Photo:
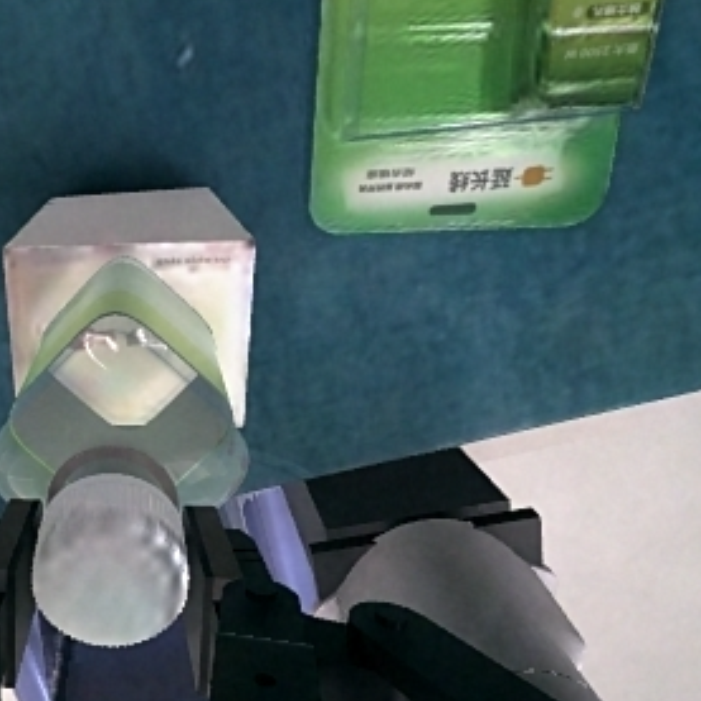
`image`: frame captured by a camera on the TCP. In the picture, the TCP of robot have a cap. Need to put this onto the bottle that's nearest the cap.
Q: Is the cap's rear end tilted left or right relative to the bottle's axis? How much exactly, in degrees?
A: 1° right
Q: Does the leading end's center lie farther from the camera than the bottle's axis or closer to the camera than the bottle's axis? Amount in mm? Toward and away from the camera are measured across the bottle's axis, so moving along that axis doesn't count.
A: 0.5 mm closer
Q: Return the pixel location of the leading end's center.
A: (111, 535)
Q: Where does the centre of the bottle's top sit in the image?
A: (112, 507)
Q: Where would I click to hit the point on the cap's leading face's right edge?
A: (183, 541)
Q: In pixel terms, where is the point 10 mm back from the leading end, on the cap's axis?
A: (110, 563)
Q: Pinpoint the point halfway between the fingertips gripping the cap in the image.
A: (110, 555)
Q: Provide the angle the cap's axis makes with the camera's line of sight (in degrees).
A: 35
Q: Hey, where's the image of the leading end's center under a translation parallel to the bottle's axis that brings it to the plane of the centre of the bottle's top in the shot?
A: (114, 505)
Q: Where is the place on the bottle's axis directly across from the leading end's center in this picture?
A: (109, 537)
